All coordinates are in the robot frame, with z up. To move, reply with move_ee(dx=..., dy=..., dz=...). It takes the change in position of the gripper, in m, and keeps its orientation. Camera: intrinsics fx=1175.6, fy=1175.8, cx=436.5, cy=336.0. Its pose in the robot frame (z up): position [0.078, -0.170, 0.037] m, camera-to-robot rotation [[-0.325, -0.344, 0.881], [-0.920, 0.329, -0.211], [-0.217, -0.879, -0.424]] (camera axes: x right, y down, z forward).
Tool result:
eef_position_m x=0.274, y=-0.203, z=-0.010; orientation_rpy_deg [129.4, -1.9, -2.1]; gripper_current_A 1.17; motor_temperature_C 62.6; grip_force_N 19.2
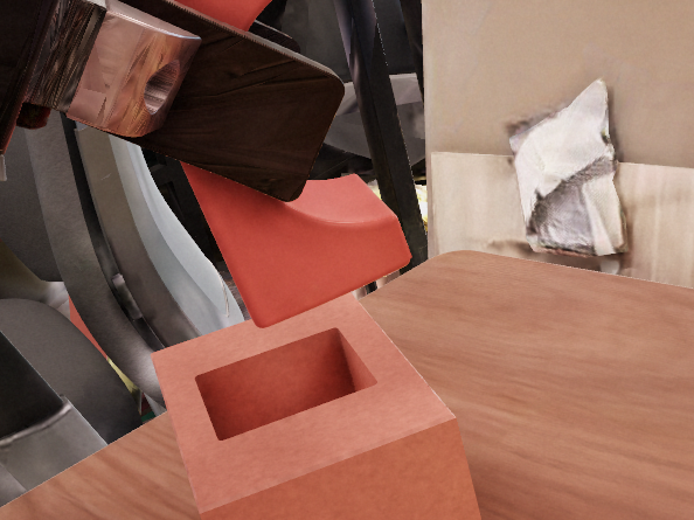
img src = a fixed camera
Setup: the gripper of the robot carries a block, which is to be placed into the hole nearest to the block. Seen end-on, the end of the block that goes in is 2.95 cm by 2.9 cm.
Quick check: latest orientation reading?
[129.4, -1.9, -2.1]
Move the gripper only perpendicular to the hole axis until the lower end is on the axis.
move_ee(dx=0.018, dy=0.011, dz=0.000)
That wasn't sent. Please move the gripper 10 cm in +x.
move_ee(dx=0.100, dy=0.000, dz=0.000)
